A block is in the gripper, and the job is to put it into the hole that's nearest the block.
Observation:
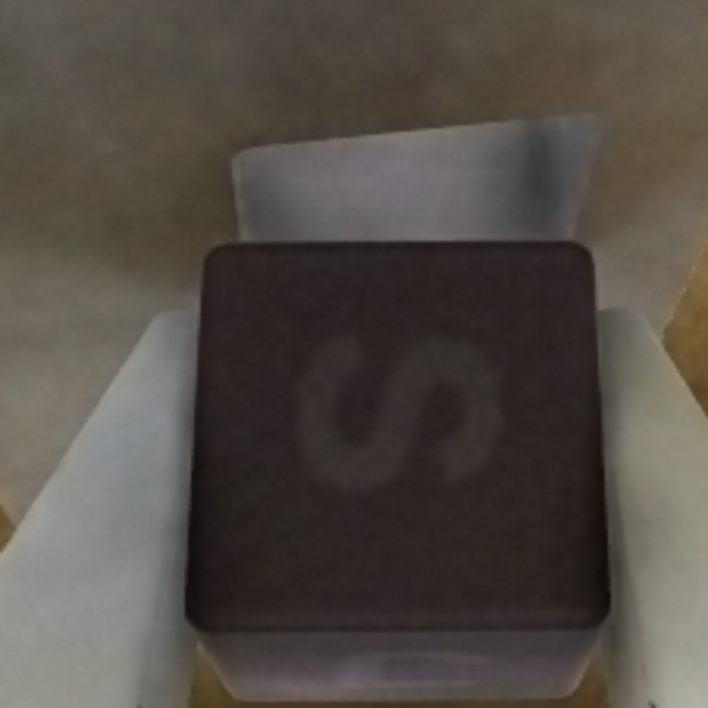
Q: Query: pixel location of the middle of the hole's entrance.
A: (414, 215)
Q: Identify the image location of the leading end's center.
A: (401, 309)
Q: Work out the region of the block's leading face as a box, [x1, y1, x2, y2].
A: [202, 231, 594, 373]
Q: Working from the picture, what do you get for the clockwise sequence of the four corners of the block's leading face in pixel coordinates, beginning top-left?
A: (202, 232), (594, 231), (565, 372), (242, 373)
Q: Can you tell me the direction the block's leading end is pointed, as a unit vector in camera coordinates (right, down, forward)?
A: [-0.01, -0.91, 0.40]
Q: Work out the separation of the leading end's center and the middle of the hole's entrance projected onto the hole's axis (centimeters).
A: 1.1 cm
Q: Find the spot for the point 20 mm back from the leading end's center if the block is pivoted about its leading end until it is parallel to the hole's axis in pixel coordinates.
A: (435, 526)
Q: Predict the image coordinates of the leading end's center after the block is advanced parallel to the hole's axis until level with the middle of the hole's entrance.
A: (384, 195)
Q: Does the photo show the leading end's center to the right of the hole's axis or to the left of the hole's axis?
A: Left
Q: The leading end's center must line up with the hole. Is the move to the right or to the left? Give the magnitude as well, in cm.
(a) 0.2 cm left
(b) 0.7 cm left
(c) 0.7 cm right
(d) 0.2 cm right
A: d
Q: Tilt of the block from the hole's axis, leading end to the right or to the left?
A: Right
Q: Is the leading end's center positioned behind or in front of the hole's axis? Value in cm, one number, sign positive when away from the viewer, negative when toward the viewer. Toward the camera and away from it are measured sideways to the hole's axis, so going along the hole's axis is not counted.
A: -0.5
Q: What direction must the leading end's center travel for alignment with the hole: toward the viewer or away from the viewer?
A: Away
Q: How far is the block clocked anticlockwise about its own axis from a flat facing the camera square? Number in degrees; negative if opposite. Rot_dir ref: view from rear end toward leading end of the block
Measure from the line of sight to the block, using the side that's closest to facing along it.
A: 1
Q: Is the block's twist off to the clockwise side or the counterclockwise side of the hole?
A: counterclockwise
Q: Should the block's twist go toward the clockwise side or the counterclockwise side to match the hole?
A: clockwise
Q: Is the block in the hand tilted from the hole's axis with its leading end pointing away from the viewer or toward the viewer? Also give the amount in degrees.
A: Away, 1°
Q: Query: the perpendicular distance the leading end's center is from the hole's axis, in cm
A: 0.6 cm
